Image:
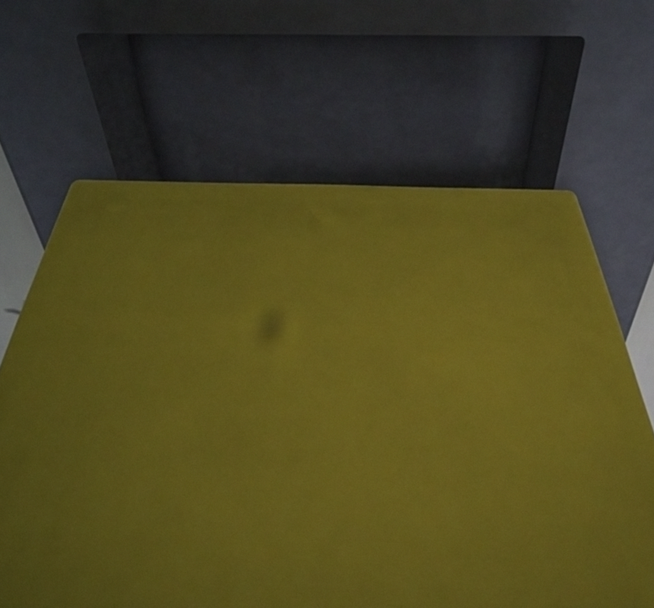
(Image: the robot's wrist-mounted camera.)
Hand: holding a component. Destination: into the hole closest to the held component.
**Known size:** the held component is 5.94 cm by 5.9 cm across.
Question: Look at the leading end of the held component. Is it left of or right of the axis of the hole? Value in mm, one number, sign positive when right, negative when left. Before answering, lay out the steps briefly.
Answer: Leading end at [329, 349], hole at [340, 226]
Gap along the axis ≈ 15.4 mm
Pushed straight in, it lands at [331, 273]
Its miss has a component of 7.7 px left
Scale that way ≈ 6.63 px/mm
Offset = 7.7 / 6.63 = 1.2 mm
Final answer: -1.2
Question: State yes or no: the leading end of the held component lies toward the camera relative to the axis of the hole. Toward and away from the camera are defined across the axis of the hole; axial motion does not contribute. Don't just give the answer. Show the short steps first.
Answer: Leading end at [329, 349], hole at [340, 226]
Gap along the axis ≈ 15.4 mm
Pushed straight in, it lands at [331, 273]
Its miss has a component of 47.1 px away from the camera
Scale that way ≈ 4.79 px/mm
Offset = 47.1 / 4.79 = 9.8 mm
Final answer: no
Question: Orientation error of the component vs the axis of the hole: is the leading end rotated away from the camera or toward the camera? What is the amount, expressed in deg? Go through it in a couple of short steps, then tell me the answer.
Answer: If it were straight, the component would be seen about 51° from end-on
It's seen about 48° from end-on
Its tail end leans 51 - 48 = 3° toward the camera, so its leading end points away from the camera
Final answer: away, 3°
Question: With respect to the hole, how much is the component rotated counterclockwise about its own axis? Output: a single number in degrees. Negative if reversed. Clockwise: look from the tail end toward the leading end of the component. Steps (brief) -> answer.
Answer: Across its leading end, its midline runs from [117, 348] to [532, 351]
Matched to the hole, that would run from [119, 354] to [533, 345]
So it's rolled about 2° clockwise
Final answer: -2
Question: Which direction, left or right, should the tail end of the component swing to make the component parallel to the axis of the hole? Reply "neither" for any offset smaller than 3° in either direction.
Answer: neither
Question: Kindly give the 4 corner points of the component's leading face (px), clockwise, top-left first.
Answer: [70, 175], [576, 186], [500, 465], [150, 467]
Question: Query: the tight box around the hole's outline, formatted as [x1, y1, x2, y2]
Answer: [74, 33, 586, 359]
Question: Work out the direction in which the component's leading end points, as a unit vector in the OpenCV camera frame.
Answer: [-0.05, -0.71, 0.70]
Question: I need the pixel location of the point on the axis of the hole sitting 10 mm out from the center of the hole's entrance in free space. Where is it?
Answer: [339, 275]
